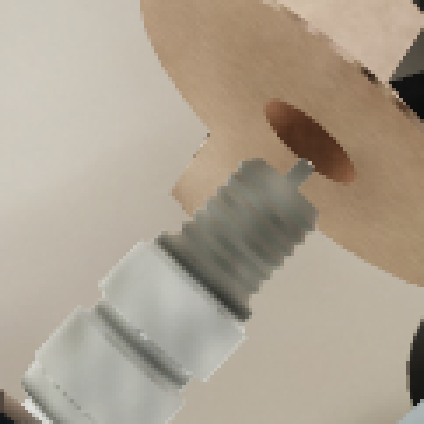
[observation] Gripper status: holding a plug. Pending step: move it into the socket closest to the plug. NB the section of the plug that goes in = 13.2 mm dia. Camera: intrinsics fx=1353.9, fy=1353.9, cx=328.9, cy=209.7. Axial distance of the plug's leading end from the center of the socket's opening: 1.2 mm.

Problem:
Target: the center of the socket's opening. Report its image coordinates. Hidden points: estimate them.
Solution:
(309, 142)
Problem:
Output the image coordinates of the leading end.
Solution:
(310, 161)
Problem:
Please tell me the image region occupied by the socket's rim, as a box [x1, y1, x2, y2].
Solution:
[263, 99, 356, 184]
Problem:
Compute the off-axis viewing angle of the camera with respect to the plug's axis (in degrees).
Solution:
85°
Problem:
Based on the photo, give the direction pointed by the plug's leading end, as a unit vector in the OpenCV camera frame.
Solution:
[0.67, -0.74, 0.07]
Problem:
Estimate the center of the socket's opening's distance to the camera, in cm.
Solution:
17.4 cm
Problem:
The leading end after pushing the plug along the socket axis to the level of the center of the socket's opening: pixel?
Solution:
(316, 154)
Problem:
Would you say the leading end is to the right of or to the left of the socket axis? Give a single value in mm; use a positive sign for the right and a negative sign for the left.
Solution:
1.7
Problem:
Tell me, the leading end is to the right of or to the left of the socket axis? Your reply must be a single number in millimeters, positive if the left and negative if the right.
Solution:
-1.7
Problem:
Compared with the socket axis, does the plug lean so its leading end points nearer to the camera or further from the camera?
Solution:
Nearer
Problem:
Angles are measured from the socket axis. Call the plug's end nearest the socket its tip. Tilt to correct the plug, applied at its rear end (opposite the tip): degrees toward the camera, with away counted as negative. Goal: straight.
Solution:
13°
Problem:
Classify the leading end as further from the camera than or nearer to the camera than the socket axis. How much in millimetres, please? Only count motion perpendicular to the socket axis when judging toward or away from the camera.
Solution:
Further, 1.8 mm
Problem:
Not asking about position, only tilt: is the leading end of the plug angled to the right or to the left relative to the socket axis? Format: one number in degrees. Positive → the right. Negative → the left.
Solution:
1
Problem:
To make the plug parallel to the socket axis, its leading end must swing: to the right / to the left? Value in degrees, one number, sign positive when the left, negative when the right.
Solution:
1
